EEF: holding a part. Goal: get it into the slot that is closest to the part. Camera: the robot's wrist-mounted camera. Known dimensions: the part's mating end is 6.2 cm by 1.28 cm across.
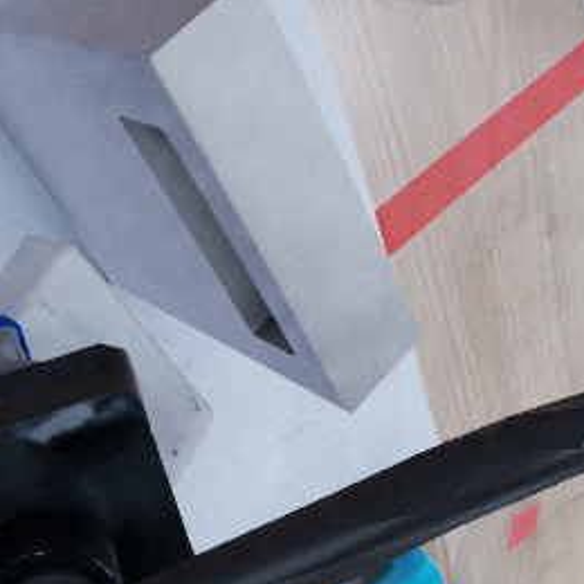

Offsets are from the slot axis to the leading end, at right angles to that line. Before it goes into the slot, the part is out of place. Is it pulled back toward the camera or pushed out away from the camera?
Pushed out

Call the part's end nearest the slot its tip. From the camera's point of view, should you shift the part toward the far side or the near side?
The near side

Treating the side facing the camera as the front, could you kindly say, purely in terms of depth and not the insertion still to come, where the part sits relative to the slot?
Behind it

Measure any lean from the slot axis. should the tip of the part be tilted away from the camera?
no

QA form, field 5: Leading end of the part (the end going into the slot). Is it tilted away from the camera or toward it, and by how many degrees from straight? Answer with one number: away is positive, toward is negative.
7°

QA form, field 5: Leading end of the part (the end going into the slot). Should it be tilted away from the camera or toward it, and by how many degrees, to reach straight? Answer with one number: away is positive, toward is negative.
-7°

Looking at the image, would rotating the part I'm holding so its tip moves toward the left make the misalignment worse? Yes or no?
Yes
